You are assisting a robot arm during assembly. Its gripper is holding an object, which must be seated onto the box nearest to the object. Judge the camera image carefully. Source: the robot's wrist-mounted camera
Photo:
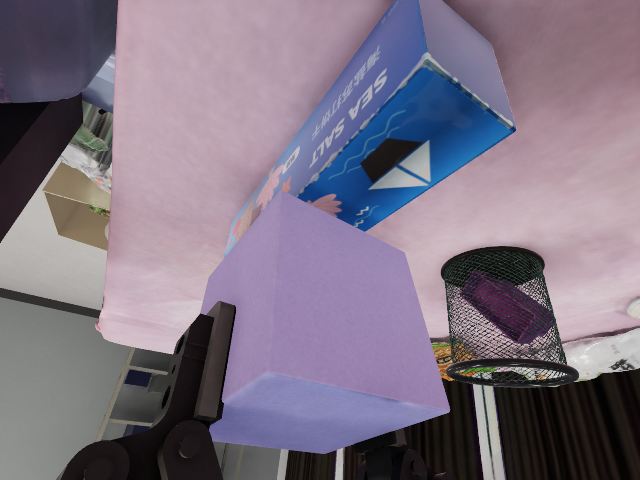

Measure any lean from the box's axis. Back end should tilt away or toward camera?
away

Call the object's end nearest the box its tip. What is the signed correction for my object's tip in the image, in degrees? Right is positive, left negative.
6°

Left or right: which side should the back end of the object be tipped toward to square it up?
Left

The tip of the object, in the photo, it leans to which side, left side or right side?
left

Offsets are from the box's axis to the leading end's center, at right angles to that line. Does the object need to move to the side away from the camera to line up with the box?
Yes

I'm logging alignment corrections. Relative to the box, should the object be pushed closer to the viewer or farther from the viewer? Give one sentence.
It should be pushed farther from the viewer.

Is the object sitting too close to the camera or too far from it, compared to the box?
Too close

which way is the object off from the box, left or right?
left

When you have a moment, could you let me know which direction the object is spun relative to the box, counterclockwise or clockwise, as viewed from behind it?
Clockwise
